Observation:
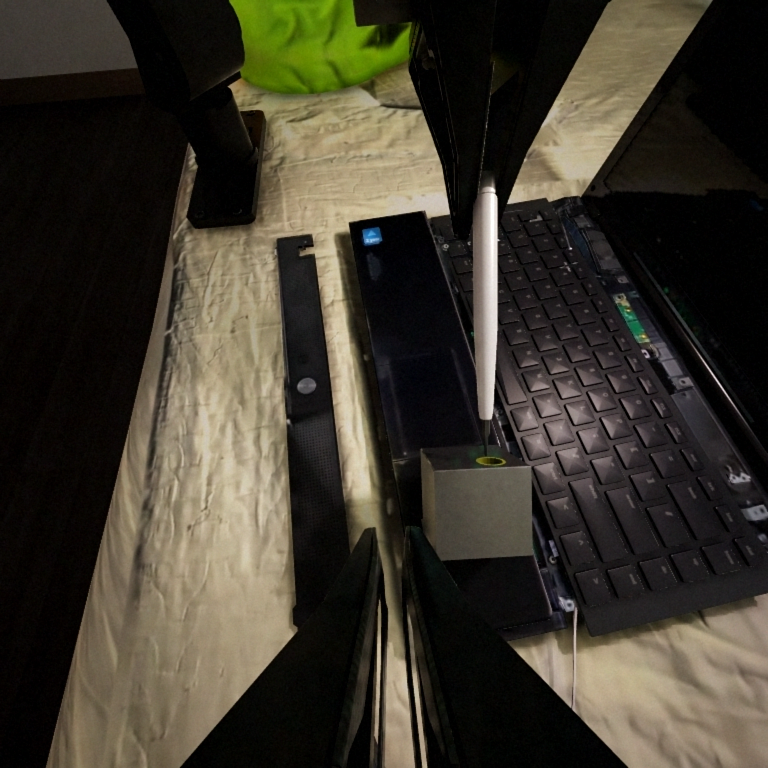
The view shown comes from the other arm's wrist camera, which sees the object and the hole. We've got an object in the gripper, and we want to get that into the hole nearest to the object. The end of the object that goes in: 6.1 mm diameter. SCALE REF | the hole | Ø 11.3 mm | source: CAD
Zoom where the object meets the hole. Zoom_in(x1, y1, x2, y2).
zoom_in(460, 390, 560, 490)
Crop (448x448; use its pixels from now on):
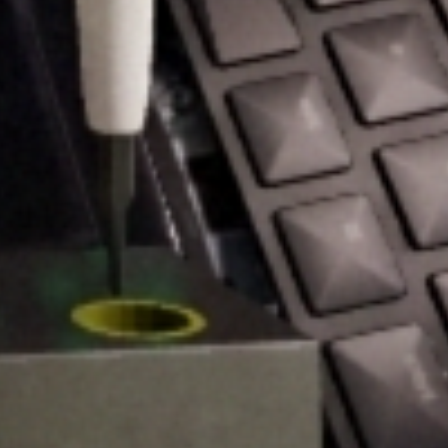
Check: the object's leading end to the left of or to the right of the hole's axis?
Left
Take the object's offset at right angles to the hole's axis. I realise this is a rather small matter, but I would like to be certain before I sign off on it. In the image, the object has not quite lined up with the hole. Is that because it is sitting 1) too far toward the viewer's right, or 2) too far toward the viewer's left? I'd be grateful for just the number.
2
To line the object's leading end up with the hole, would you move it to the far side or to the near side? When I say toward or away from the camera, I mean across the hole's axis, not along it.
Far side
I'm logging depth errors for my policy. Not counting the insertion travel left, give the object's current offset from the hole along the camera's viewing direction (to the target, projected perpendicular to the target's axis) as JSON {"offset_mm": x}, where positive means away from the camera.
{"offset_mm": -3.2}
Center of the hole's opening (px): [137, 318]
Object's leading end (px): [116, 301]
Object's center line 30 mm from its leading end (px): [115, 26]
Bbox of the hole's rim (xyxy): [84, 303, 191, 333]
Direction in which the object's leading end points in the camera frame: [0.04, 0.99, 0.11]
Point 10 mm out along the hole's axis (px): [135, 228]
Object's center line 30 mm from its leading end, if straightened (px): [109, 24]
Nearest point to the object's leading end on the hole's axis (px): [136, 294]
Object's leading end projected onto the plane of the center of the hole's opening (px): [116, 325]
